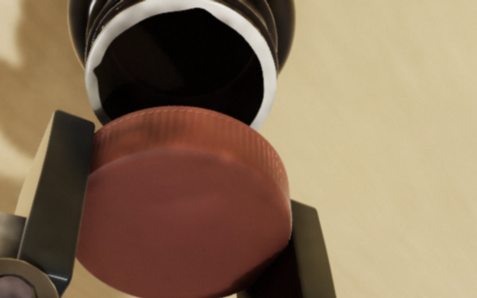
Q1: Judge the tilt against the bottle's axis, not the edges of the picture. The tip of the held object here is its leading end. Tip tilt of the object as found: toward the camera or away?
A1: As found, the tip is tilted 3° toward the camera.

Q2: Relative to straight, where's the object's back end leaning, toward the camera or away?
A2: It's leaning away from the camera.

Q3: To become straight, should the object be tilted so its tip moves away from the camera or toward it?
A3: It should be tilted so its tip moves away from the camera.

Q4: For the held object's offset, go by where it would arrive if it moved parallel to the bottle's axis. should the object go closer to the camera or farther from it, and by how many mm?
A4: closer to the camera, 17.2 mm
